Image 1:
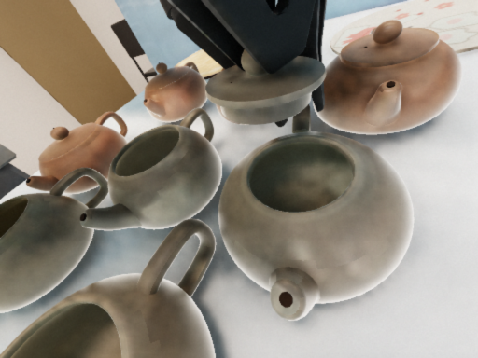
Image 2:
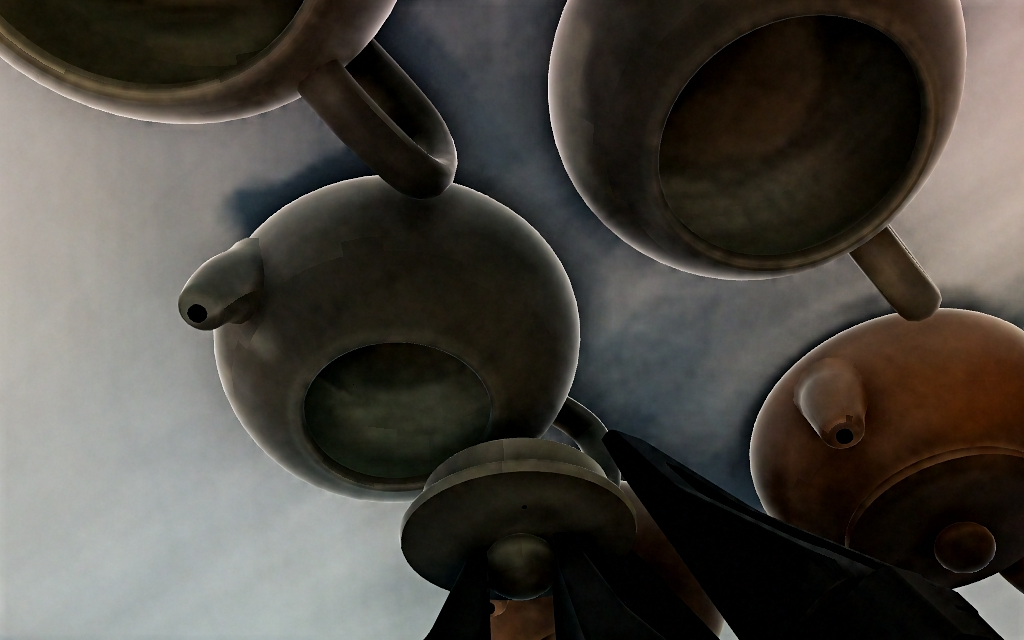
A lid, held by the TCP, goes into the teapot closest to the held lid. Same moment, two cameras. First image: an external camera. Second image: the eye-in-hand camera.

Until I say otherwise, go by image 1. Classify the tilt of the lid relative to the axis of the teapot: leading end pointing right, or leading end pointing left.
left

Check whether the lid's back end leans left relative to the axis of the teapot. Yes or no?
no

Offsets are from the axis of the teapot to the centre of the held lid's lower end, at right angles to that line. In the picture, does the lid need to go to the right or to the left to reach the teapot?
It needs to go to the right.

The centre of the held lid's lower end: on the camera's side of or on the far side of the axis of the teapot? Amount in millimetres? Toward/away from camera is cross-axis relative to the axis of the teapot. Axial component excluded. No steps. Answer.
far side, 22.1 mm

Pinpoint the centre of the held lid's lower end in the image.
[264, 102]

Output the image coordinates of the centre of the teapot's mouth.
[295, 168]

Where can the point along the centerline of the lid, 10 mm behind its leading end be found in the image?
[262, 76]

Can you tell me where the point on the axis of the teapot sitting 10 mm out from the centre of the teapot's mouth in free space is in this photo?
[292, 150]

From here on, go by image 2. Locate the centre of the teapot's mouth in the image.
[398, 419]

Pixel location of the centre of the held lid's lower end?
[515, 494]

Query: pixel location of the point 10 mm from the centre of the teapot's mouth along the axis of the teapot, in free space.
[397, 453]

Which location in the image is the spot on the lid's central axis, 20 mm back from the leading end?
[522, 587]

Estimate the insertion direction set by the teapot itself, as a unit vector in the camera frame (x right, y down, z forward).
[-0.07, -0.60, 0.80]

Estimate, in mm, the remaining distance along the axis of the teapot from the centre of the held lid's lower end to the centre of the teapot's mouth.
19.7 mm

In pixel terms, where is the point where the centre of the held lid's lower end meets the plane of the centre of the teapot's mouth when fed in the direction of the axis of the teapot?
[509, 424]

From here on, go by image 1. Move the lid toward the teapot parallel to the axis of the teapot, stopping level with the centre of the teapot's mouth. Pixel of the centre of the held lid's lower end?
[272, 139]

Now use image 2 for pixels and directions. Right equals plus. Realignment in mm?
-23.1 mm

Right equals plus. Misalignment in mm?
23.1 mm

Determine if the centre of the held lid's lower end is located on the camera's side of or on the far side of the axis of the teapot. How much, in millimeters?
far side, 2.6 mm

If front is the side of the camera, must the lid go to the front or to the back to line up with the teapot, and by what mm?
To the front, 2.6 mm.
